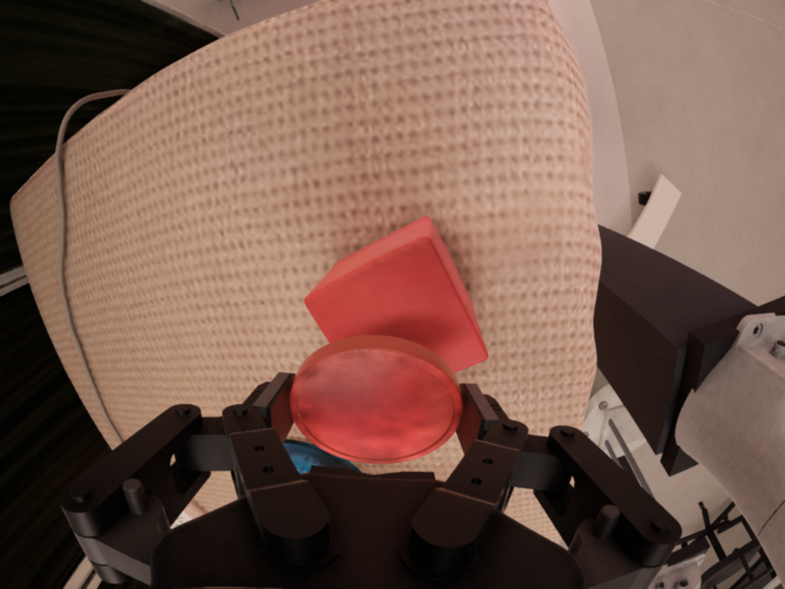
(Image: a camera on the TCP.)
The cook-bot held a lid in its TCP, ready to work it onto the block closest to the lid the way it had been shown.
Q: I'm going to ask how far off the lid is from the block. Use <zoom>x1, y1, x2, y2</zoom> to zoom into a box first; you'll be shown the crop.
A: <zoom>220, 190, 560, 530</zoom>
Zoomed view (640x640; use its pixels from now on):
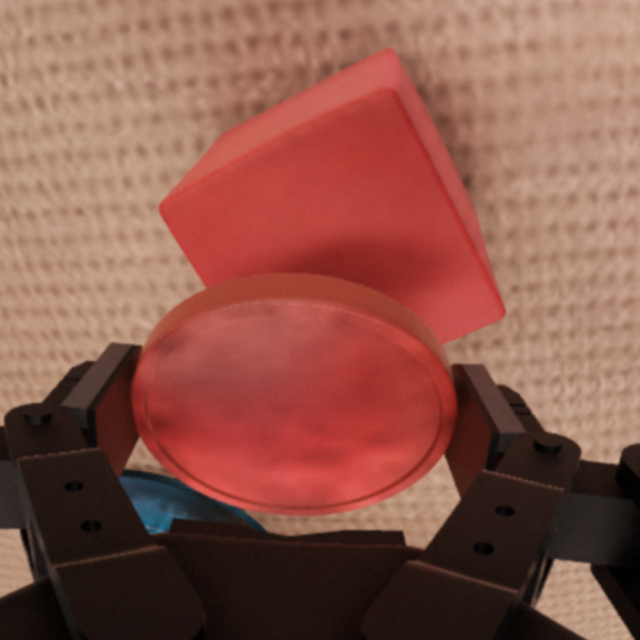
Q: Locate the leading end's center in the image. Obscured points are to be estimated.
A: (294, 399)
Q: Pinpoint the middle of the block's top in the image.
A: (331, 265)
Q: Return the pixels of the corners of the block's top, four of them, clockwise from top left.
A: (149, 206), (389, 81), (509, 319), (286, 407)
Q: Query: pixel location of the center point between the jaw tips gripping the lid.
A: (294, 395)
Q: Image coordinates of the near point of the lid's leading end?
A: (322, 274)
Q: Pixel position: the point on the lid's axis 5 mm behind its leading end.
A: (293, 415)
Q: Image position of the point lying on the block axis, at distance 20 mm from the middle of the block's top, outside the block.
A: (324, 303)
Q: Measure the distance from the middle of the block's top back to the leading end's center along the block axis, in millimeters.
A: 39
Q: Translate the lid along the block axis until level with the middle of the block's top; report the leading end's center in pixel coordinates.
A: (313, 311)
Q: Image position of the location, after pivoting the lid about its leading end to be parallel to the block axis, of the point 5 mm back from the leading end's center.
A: (291, 413)
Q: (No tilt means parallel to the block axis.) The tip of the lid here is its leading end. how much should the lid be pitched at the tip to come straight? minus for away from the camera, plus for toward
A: -7°
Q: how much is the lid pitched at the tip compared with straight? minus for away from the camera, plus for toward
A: +7°
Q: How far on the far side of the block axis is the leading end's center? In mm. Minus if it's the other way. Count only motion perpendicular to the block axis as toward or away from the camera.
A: 15
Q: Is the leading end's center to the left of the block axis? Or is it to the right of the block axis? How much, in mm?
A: 2 mm left
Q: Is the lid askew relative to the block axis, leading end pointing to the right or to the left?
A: Left
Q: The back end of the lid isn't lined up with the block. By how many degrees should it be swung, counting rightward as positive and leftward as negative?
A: -6°
